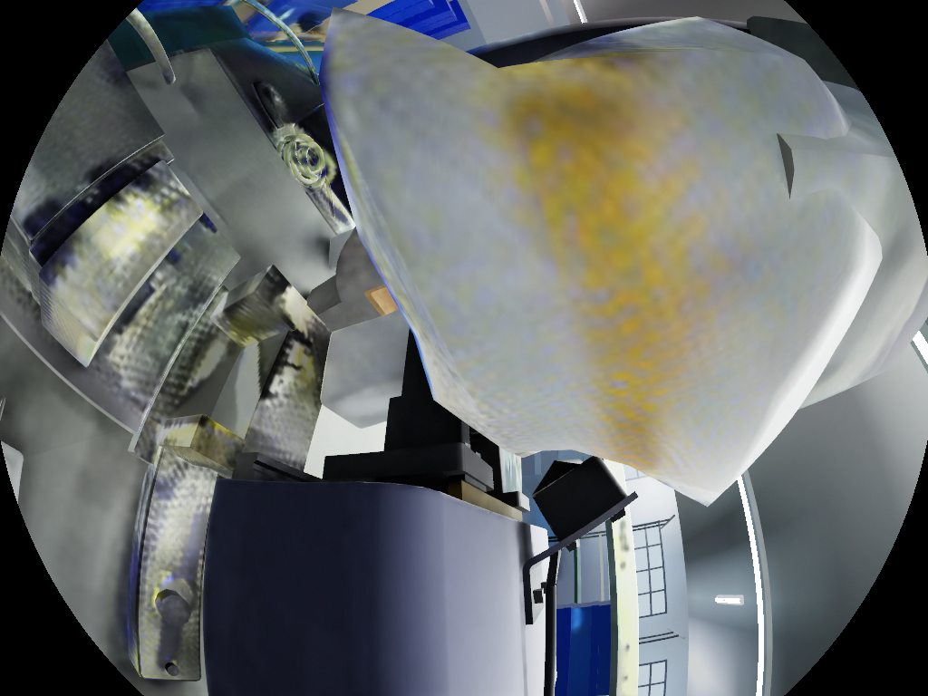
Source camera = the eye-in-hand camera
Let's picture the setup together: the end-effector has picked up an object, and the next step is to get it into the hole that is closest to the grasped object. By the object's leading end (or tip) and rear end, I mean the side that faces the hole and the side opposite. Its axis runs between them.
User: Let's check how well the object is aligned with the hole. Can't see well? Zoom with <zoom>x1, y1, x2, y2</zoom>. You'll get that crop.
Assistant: <zoom>300, 140, 580, 420</zoom>
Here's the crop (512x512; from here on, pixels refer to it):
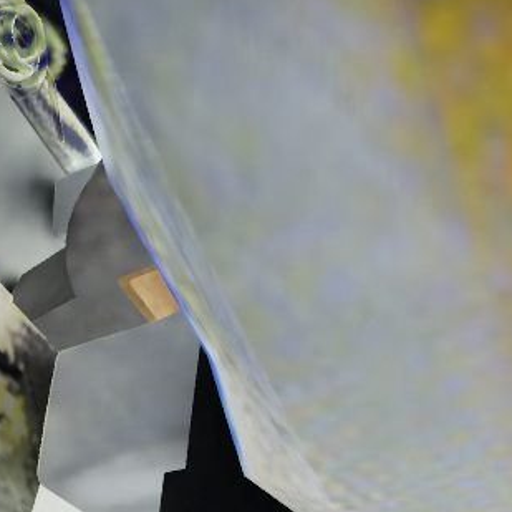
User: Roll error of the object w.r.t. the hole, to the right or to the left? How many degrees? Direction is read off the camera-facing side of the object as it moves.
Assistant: 3° right
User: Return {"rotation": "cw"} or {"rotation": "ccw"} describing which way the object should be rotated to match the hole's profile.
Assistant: {"rotation": "ccw"}
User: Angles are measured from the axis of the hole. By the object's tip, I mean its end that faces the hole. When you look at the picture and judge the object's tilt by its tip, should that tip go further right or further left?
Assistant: The tip should go further right.
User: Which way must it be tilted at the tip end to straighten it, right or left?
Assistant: right
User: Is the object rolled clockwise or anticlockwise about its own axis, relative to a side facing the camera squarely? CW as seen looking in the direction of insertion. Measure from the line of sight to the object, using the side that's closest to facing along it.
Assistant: Anticlockwise
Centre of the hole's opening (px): [247, 290]
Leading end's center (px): [184, 346]
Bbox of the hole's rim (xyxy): [126, 214, 371, 351]
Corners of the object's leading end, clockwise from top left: [57, 348], [271, 267], [314, 346], [119, 408]
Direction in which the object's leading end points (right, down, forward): [-0.10, -0.79, 0.60]
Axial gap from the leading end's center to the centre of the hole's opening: 22.6 mm
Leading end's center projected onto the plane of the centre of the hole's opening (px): [199, 289]
